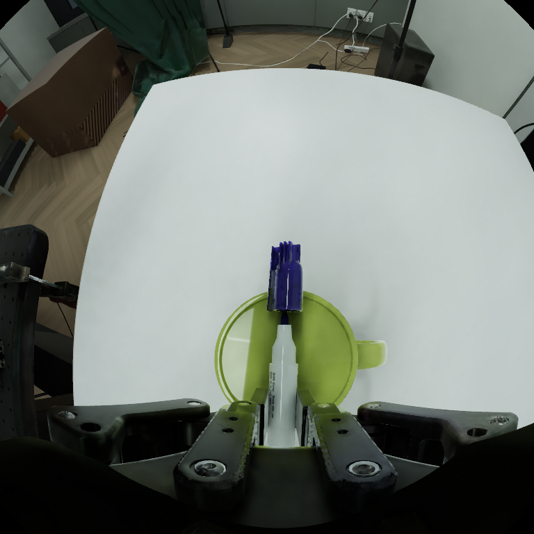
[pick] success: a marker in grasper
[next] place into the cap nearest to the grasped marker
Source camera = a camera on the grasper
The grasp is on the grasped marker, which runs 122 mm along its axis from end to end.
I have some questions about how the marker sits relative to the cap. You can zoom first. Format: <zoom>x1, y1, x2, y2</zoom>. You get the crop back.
<zoom>230, 280, 330, 380</zoom>
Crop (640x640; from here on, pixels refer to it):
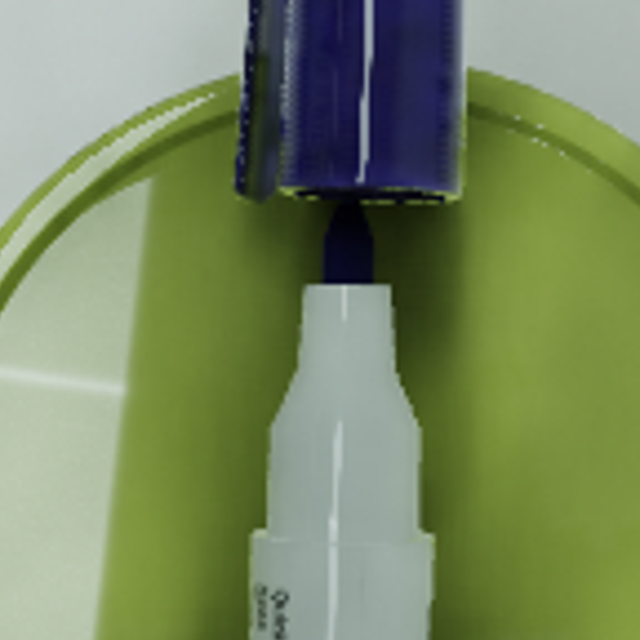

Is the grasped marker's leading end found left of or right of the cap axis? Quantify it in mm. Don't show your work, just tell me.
Left, 1.8 mm

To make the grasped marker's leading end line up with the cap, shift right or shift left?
Right

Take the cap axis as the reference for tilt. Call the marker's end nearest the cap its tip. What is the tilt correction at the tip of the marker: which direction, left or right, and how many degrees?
Right, 2°

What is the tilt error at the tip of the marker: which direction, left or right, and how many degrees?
Left, 2°

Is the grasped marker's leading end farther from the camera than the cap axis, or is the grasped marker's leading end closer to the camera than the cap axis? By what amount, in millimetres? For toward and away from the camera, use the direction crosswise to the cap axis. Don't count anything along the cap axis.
Hard to tell from this view: probably between 6.0 mm closer and 12.0 mm farther. I'd look again from closer, or from another side.

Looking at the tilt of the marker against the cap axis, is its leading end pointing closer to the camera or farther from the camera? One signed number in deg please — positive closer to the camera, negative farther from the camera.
-1
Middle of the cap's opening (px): (370, 195)
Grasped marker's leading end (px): (349, 198)
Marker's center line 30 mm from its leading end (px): (342, 552)
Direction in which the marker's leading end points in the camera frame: [0.03, -0.96, 0.28]

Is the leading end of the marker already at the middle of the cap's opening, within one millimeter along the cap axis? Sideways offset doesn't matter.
Yes
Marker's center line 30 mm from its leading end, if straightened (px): (331, 551)
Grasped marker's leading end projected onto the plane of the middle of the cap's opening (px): (349, 194)
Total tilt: 2 degrees
